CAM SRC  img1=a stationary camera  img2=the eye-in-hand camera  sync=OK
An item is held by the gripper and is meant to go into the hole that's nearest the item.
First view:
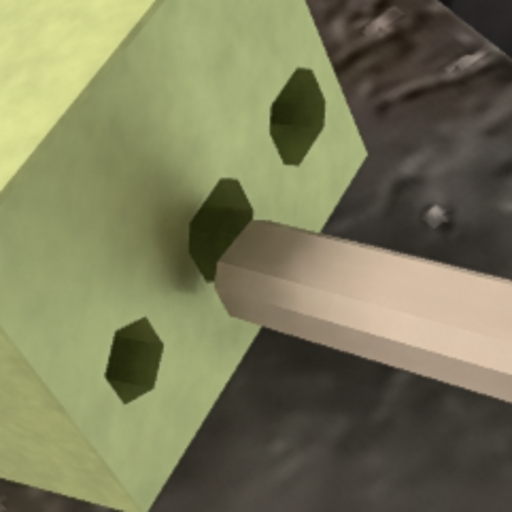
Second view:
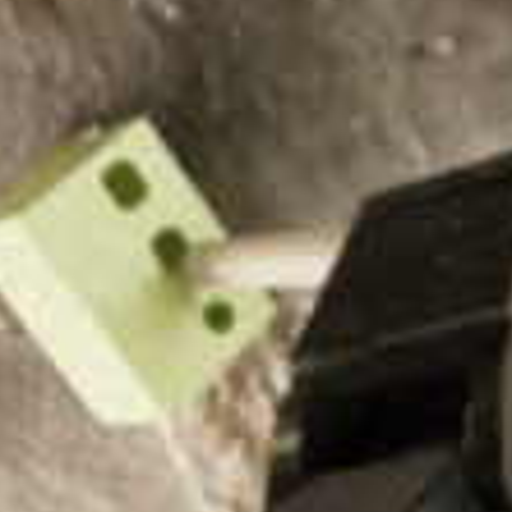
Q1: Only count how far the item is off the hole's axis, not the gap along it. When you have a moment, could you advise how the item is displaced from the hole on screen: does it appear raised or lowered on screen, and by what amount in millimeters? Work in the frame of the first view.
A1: Lowered, 3.7 mm

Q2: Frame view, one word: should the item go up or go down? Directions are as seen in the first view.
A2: up

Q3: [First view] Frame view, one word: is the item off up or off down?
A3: down

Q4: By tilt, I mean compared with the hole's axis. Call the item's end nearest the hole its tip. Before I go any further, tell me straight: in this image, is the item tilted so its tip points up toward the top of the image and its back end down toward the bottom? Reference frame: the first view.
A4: Yes

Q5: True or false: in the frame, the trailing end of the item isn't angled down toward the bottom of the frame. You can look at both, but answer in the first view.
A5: False

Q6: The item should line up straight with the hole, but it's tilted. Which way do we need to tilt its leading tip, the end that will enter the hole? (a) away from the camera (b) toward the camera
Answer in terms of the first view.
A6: b

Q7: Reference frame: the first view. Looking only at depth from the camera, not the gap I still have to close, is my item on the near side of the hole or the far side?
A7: It's on the near side.
